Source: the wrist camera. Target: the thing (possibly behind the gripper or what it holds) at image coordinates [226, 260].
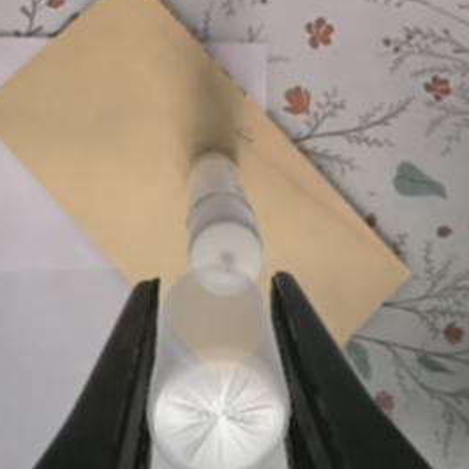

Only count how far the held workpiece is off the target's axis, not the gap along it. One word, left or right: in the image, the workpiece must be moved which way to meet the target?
right
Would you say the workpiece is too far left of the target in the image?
Yes
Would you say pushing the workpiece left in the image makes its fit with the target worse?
Yes
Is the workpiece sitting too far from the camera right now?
Yes
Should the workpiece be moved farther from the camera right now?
No
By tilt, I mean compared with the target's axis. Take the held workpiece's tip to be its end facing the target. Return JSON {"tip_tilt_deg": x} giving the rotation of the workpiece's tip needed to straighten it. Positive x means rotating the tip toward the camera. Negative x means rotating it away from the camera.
{"tip_tilt_deg": -3}
